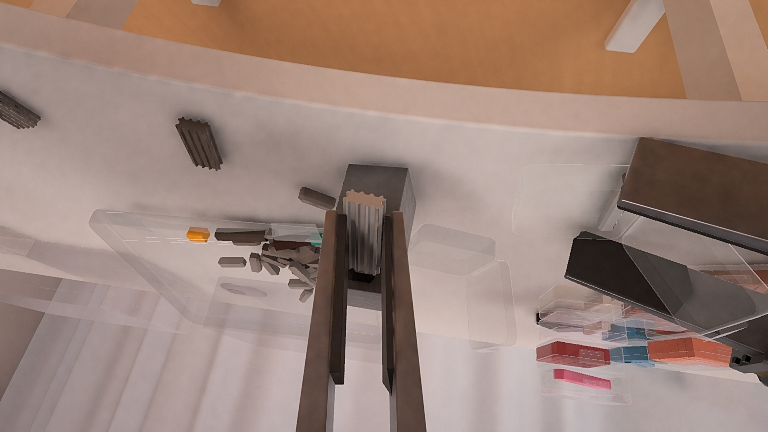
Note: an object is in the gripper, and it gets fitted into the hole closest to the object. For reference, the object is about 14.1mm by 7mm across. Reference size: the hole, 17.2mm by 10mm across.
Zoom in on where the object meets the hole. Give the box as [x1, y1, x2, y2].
[280, 190, 420, 330]
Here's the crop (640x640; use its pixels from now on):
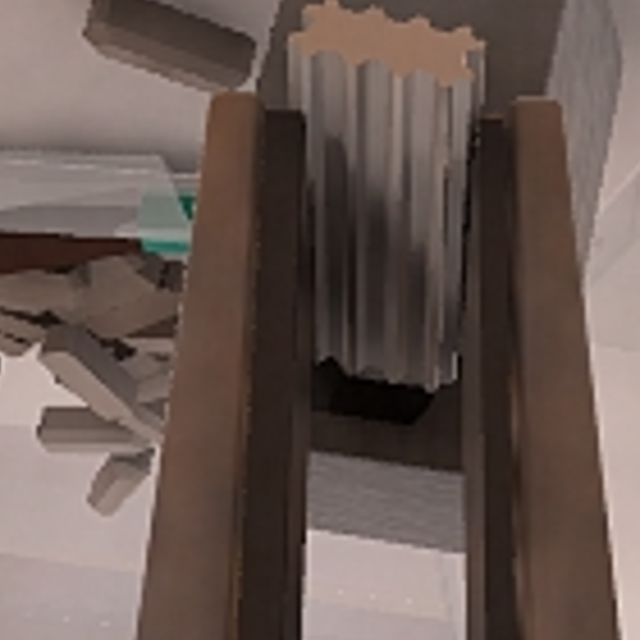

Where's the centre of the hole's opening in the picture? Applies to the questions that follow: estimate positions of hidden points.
(351, 365)

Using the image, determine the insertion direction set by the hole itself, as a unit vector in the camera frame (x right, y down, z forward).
[0.18, 0.44, 0.88]

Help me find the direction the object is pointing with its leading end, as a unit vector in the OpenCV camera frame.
[-0.04, 0.72, 0.69]

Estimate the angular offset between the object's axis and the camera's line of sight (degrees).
39

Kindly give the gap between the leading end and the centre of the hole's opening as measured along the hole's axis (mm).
12.4

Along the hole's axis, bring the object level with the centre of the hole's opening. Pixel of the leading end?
(413, 390)

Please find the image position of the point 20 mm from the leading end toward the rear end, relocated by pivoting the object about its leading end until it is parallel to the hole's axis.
(324, 264)

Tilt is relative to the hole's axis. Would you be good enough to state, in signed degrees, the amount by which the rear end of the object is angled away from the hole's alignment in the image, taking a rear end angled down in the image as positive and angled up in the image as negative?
-20°

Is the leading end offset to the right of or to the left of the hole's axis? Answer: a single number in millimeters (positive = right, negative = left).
+6.1

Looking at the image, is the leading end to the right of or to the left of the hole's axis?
Right

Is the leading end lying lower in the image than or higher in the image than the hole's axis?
Lower

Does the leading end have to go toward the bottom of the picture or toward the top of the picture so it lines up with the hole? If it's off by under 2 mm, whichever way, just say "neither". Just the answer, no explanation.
Up

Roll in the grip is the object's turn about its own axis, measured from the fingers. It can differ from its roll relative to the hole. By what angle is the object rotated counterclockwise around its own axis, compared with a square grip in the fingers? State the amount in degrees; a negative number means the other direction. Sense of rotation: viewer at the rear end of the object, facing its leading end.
-17

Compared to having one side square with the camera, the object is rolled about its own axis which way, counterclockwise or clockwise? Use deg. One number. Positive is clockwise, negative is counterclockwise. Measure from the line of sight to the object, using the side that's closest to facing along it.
+17

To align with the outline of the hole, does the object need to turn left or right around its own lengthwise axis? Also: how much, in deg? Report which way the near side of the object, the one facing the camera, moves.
2 degrees right
